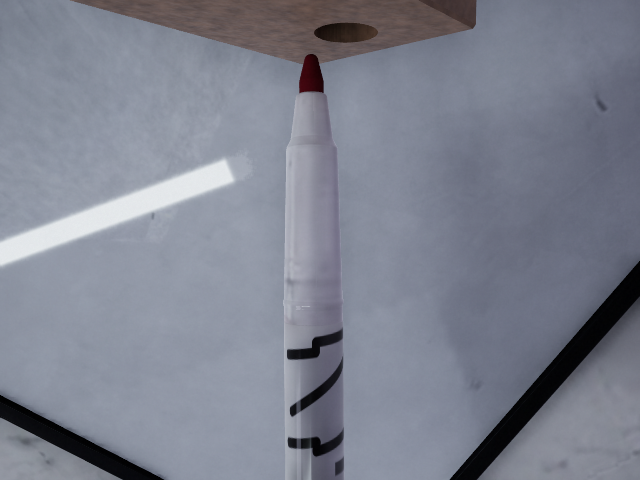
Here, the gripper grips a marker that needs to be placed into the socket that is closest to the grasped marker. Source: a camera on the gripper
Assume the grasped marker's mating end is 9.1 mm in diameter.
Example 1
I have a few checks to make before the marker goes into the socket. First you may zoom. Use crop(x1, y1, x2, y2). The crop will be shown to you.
crop(160, 0, 490, 330)
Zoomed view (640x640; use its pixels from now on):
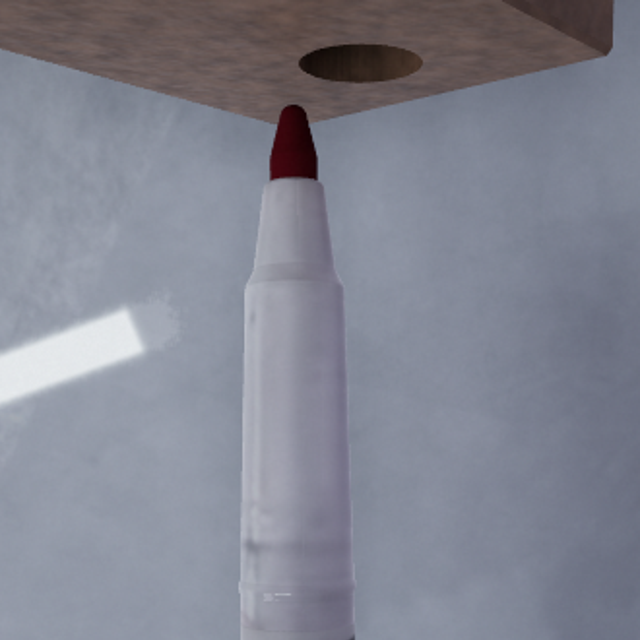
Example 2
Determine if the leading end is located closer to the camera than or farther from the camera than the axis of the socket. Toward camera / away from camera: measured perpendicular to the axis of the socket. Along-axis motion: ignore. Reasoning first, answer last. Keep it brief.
Leading end at (293, 106), socket at (360, 64)
Gap along the axis ≈ 2.8 mm
Pushed straight in, it lands at (293, 70)
Its miss has a component of 6.4 px farther from the camera
Scale that way ≈ 3.91 px/mm
Offset = 6.4 / 3.91 = 1.6 mm
Final answer: Farther
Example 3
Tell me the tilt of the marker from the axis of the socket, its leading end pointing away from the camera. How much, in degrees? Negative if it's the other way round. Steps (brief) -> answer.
If it were straight, the marker would be seen about 75° from end-on
It's seen about 71° from end-on
Its back end leans 75 - 71 = 4° closer to the camera, so its leading end points farther from the camera
Final answer: 4
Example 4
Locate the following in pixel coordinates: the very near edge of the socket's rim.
(362, 43)
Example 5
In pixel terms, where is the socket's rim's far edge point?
(358, 82)
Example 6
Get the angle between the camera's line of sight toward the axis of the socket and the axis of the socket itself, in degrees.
73°
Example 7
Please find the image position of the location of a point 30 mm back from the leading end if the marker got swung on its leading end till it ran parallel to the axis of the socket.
(291, 478)
